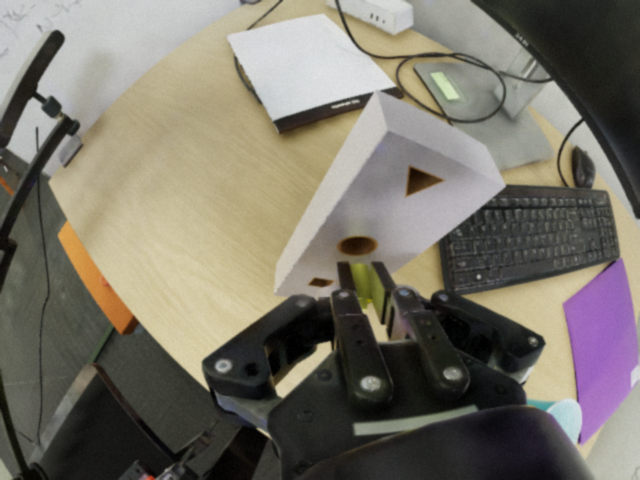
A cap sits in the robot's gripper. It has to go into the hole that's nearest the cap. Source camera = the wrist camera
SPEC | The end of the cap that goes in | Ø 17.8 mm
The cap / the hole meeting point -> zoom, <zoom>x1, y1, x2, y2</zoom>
<zoom>300, 220, 410, 330</zoom>
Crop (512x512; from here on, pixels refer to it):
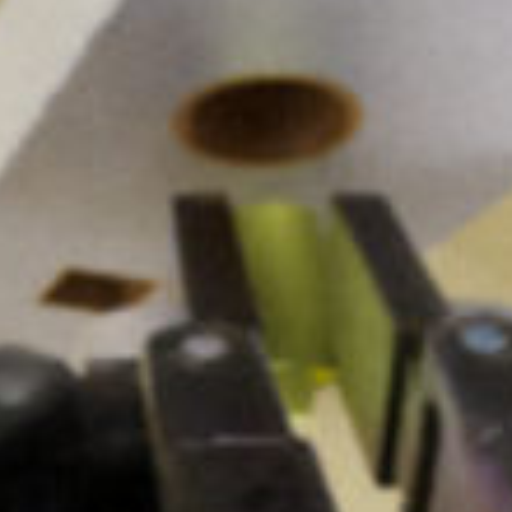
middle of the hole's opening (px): [267, 123]
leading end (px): [267, 222]
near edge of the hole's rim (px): [265, 79]
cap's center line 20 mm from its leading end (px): [277, 363]
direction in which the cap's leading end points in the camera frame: [-0.01, -0.89, 0.45]
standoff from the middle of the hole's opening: 7.0 mm
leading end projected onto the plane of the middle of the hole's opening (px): [265, 176]
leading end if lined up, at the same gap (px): [270, 171]

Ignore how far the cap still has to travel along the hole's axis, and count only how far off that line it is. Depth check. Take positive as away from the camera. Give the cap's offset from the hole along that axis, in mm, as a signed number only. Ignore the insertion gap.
+15.1

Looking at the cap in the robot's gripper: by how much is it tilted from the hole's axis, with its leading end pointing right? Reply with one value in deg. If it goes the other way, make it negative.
-1
